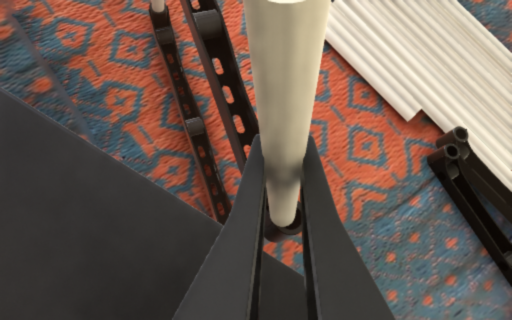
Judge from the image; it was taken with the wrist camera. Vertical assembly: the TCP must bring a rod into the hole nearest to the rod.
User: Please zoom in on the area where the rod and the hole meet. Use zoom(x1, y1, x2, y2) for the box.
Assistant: zoom(230, 160, 330, 260)
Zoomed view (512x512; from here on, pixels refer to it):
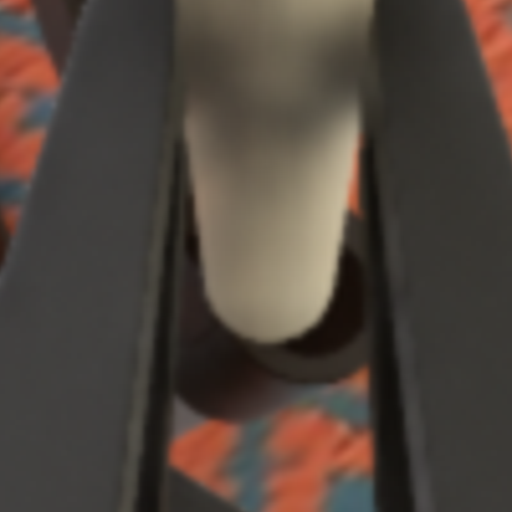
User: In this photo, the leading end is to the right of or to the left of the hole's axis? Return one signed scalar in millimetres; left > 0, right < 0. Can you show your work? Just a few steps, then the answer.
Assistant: Leading end at [269, 277], hole at [309, 293]
Gap along the axis ≈ 5.0 mm
Pushed straight in, it lands at [258, 286]
Its miss has a component of 51.3 px left
Scale that way ≈ 9.14 px/mm
Offset = 51.3 / 9.14 = 5.6 mm
So: 5.6
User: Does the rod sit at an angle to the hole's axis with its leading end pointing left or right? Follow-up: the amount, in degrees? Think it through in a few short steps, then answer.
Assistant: Leading end at [269, 277]
50 mm back along its center line: [271, 159]
If it were straight, that would be at [412, 161]
The difference has a component of 136.5 px left
At about 11.76 px/mm, that's 136.5 / 11.76 = 11.6 mm
Its rear end leans asin(11.6 / 50) = 13° that way, so its leading end points right
So: Right, 13°
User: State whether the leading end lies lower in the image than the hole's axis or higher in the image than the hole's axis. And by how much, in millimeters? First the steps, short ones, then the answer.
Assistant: Leading end at [269, 277], hole at [309, 293]
Gap along the axis ≈ 5.0 mm
Pushed straight in, it lands at [258, 286]
Its miss has a component of 5.4 px toward the top of the picture
Scale that way ≈ 9.31 px/mm
Offset = 5.4 / 9.31 = 0.6 mm
So: Higher, 0.6 mm
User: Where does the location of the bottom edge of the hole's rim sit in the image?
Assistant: [311, 357]
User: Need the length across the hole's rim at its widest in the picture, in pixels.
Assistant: 128 px
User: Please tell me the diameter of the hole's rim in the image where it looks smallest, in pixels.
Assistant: 119 px
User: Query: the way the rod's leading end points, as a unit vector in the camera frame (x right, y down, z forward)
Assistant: [0.06, 0.32, 0.95]
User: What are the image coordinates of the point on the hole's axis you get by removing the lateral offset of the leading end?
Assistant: [321, 285]
